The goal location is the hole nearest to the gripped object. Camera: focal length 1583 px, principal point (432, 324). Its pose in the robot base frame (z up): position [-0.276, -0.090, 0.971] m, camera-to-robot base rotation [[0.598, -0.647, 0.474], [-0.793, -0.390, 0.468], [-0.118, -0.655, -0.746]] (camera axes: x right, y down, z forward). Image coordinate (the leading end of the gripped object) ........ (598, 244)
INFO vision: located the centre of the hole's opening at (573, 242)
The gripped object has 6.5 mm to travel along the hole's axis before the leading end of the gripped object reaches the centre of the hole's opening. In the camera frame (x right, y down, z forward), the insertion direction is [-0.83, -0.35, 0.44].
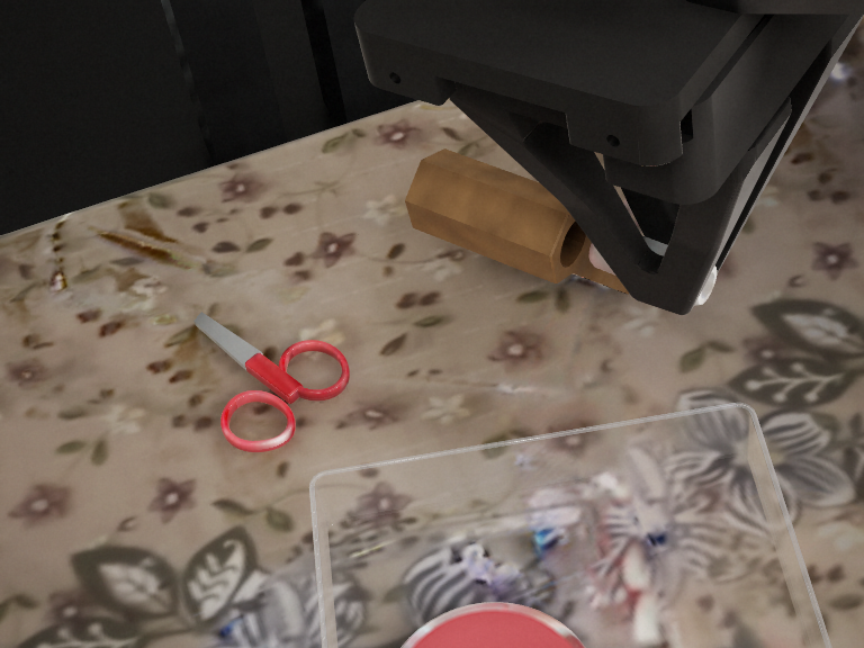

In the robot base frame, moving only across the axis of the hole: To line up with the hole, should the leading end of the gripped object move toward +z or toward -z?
-z

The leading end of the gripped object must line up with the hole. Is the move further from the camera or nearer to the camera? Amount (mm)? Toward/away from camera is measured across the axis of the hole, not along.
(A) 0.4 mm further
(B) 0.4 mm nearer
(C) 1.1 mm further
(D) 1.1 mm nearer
C

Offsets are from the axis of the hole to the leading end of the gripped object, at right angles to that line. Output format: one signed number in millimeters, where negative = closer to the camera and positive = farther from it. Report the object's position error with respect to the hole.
-1.1

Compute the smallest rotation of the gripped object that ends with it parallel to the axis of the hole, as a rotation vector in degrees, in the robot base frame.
[0, 0, 0]

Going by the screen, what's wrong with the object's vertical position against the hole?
It's high

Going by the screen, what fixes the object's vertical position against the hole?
Bring it lower

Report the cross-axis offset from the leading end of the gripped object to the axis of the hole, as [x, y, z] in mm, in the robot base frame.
[-0.7, 0.0, -2.0]
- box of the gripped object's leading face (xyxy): [587, 222, 610, 265]
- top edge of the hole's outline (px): (583, 218)
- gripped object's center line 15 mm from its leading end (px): (655, 265)
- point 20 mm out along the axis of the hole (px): (648, 271)
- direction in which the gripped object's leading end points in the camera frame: [-0.83, -0.36, 0.44]
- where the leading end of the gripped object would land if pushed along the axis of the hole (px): (574, 235)
